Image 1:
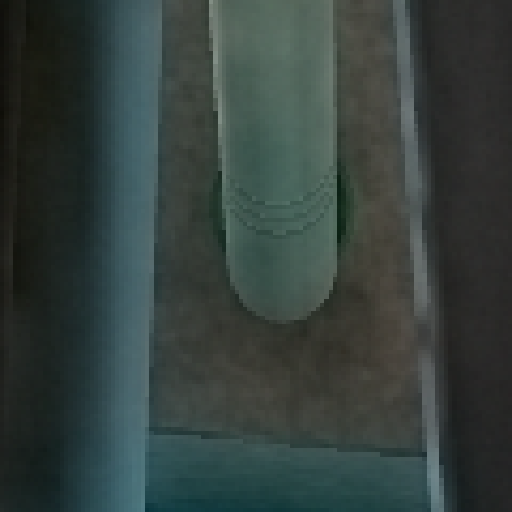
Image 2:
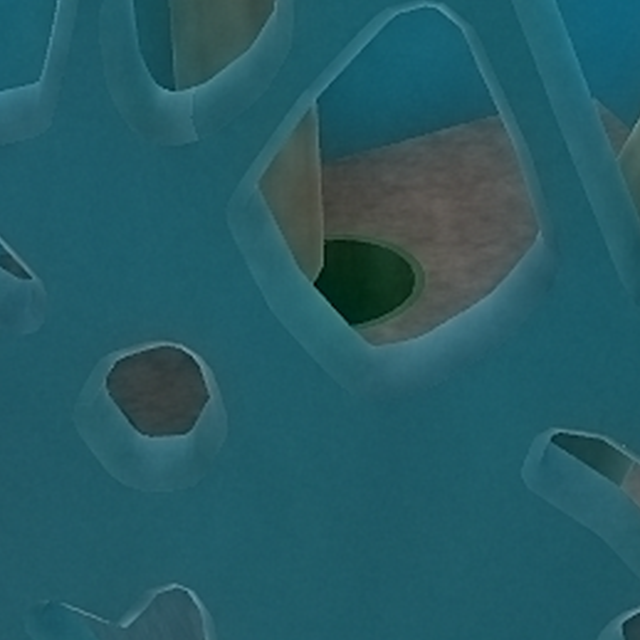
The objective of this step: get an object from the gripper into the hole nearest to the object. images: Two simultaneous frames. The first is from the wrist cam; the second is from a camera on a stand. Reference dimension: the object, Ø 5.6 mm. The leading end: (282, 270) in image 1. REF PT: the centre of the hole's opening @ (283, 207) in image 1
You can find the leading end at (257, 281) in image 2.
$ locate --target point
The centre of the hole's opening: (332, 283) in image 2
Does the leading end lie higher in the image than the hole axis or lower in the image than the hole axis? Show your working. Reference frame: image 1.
Leading end at (282, 270), hole at (283, 207)
Gap along the axis ≈ 1.3 mm
Pushed straight in, it lands at (283, 276)
Its miss has a component of 69.1 px down in the image
Scale that way ≈ 19.93 px/mm
Offset = 69.1 / 19.93 = 3.5 mm
So: Lower

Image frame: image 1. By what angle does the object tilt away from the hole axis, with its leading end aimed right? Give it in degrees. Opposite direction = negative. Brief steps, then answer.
Leading end at (282, 270)
30 mm back along its center line: (276, 108)
If it were straight, that would be at (266, 108)
The difference has a component of 10.1 px right
At about 20.83 px/mm, that's 10.1 / 20.83 = 0.5 mm
Its upper end leans asin(0.5 / 30) = 1° that way, so its leading end points left
So: -1

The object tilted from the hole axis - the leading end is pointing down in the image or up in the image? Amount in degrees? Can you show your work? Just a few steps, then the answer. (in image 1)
Leading end at (282, 270)
30 mm back along its center line: (276, 108)
If it were straight, that would be at (266, 108)
The difference has a component of 0.0 px up in the image
At about 21.67 px/mm, that's 0.0 / 21.67 = 0.0 mm
Its upper end leans asin(0.0 / 30) = 0° that way
So: 0°
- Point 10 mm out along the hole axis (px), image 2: (319, 75)
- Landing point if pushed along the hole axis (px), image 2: (259, 308)

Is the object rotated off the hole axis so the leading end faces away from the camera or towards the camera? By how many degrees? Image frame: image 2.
Away, 1°

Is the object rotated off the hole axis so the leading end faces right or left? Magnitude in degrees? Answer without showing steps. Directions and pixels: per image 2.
0°
